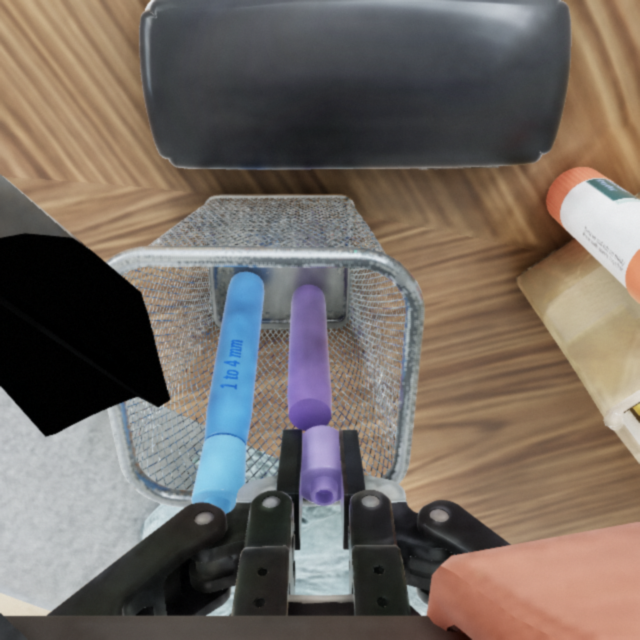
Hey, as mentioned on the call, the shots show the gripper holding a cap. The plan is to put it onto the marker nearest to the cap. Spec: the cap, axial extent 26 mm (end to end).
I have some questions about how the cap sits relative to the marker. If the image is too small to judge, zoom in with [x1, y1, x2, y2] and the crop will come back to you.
[260, 380, 420, 540]
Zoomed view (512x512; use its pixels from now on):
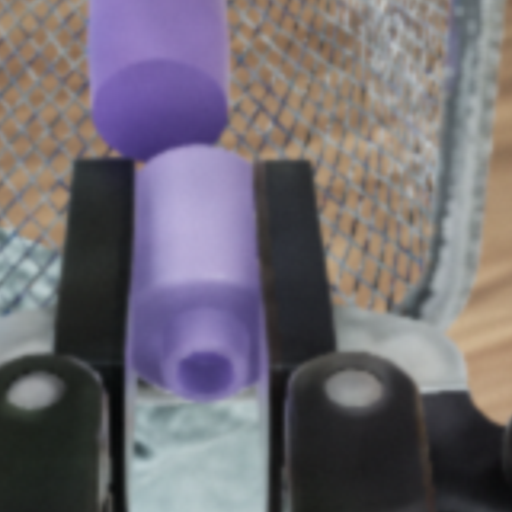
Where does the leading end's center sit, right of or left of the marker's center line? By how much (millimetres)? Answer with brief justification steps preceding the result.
Leading end at (198, 195), marker at (160, 113)
Gap along the axis ≈ 6.0 mm
Pushed straight on, it lands at (198, 160)
Its miss has a component of 38.2 px right
Scale that way ≈ 8.75 px/mm
Offset = 38.2 / 8.75 = 4.4 mm
Answer: right, 4.4 mm
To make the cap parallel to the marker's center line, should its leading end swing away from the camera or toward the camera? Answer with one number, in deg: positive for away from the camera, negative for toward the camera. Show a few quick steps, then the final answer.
Leading end at (198, 195)
20 mm back along its center line: (202, 330)
If it were straight, that would be at (199, 328)
The difference has a component of 1.9 px away from the camera
At about 7.03 px/mm, that's 1.9 / 7.03 = 0.3 mm
Its rear end leans asin(0.3 / 20) = 1° that way, so its leading end points toward the camera
Answer: 1
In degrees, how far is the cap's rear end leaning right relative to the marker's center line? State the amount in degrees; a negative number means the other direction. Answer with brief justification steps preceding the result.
Leading end at (198, 195)
20 mm back along its center line: (202, 330)
If it were straight, that would be at (199, 328)
The difference has a component of 2.5 px right
At about 9.71 px/mm, that's 2.5 / 9.71 = 0.3 mm
Its rear end leans asin(0.3 / 20) = 1° that way, so its leading end points left
Answer: 1
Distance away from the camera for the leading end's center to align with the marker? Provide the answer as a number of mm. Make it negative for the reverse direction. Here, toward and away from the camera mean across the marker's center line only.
-6.9
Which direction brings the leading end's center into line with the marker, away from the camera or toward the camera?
toward
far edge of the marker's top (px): (160, 166)
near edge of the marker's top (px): (159, 57)
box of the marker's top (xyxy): [90, 57, 229, 166]
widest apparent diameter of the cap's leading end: 141 px
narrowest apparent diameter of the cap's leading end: 105 px
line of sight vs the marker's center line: 39 deg
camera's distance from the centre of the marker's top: 21.1 cm
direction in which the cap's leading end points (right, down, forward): [-0.02, -0.51, 0.86]
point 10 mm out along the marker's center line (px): (158, 172)
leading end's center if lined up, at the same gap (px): (159, 148)
